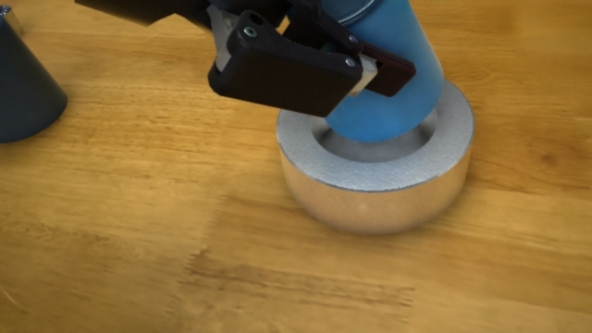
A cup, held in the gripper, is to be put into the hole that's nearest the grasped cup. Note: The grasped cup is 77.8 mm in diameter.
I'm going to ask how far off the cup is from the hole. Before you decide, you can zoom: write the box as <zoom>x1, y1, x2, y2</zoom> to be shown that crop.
<zoom>240, 0, 500, 260</zoom>
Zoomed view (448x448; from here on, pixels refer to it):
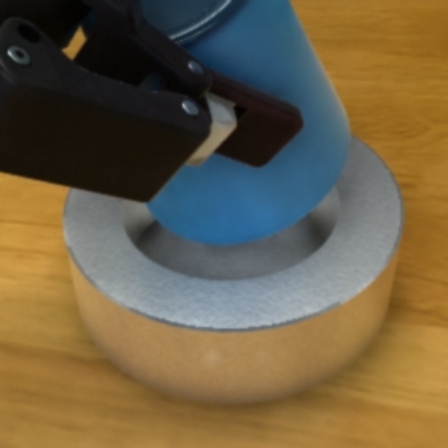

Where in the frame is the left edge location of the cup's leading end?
(140, 172)

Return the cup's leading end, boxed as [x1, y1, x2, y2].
[140, 69, 350, 245]

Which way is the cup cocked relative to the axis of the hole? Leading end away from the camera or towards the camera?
Away

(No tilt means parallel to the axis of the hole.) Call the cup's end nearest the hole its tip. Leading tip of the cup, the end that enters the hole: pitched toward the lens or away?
Away

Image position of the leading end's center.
(240, 153)

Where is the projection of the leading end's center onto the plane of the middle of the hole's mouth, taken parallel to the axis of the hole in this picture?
(240, 185)

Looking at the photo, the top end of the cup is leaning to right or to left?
left

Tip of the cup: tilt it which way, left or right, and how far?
15° to the left

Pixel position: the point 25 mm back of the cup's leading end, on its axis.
(221, 108)

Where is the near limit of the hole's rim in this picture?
(227, 280)

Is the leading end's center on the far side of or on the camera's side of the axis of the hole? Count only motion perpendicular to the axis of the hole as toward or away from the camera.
Far side

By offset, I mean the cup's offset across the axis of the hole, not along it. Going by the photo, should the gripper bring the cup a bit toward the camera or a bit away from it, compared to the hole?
A bit toward the camera, 9.2 mm.

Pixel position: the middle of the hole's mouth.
(227, 201)

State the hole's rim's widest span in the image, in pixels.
219

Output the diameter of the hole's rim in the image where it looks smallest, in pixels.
144

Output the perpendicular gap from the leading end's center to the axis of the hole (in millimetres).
10.3
